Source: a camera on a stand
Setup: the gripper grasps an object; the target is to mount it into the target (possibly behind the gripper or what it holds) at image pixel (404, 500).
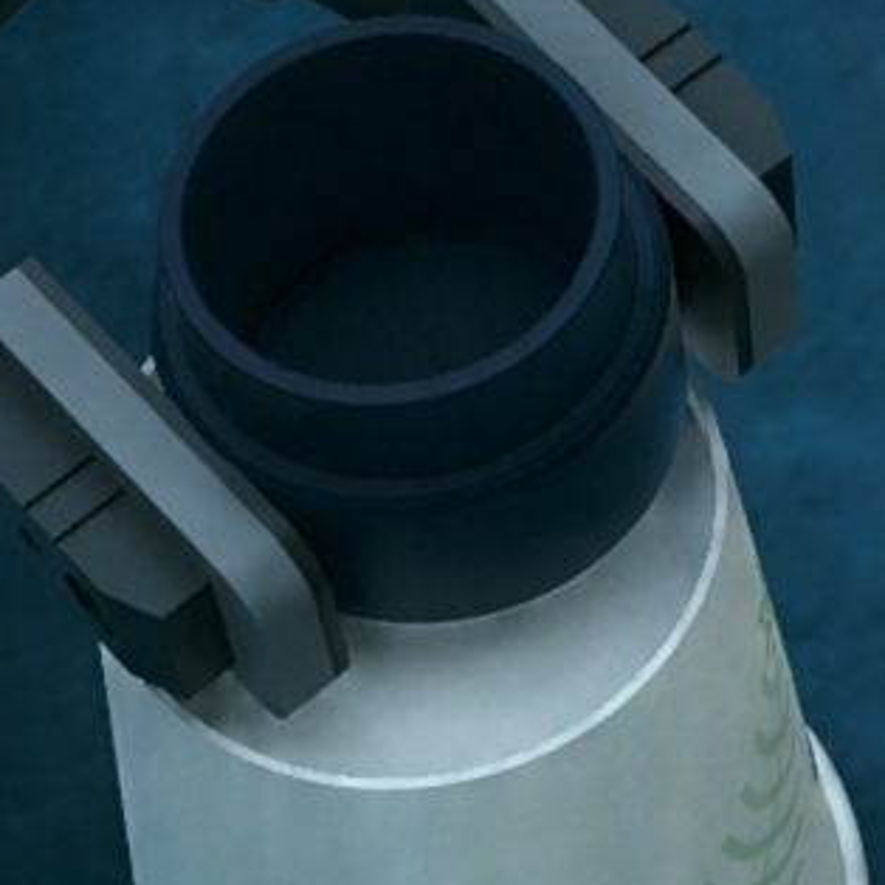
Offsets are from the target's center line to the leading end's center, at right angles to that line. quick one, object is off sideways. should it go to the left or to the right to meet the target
to the left
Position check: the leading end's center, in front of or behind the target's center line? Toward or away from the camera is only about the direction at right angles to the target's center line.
Behind
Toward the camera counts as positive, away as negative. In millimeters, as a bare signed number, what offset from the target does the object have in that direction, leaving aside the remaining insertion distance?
-4.3
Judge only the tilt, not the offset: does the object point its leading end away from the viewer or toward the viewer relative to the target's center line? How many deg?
1 deg toward
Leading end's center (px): [436, 415]
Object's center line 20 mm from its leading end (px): [406, 283]
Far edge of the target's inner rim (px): [352, 244]
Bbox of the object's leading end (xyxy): [189, 208, 686, 633]
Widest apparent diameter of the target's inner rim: 624 px
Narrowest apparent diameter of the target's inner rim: 532 px
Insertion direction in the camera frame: [0.12, 0.48, 0.87]
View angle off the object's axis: 32 deg
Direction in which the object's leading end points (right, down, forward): [0.14, 0.48, 0.86]
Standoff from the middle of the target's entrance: 5.1 mm
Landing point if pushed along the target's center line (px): [442, 447]
